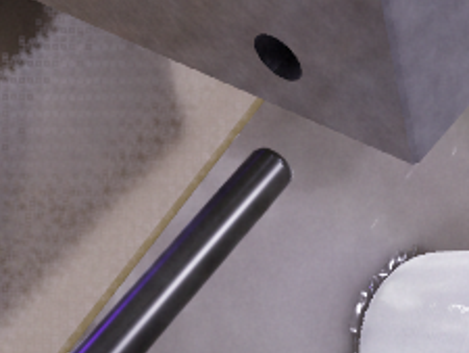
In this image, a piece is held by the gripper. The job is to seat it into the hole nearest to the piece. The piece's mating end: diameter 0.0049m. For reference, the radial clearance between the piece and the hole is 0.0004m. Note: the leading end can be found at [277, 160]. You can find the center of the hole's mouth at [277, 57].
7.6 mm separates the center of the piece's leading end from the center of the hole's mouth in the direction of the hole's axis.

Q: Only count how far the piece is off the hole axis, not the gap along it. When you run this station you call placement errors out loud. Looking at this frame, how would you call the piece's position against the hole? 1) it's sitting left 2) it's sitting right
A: 2
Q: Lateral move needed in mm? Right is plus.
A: -6.5 mm
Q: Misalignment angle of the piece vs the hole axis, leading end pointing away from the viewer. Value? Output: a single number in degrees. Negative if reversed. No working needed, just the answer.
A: -1
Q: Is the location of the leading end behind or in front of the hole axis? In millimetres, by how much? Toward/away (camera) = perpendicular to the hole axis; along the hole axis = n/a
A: 0.0 mm
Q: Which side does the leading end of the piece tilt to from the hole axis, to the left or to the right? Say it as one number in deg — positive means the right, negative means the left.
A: -1
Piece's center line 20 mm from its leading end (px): [138, 320]
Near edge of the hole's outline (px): [287, 46]
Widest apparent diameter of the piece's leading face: 49 px
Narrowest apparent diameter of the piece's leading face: 20 px
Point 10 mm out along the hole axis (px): [209, 129]
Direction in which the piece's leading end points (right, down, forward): [0.64, -0.72, 0.26]
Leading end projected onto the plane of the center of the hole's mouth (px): [328, 105]
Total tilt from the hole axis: 2°
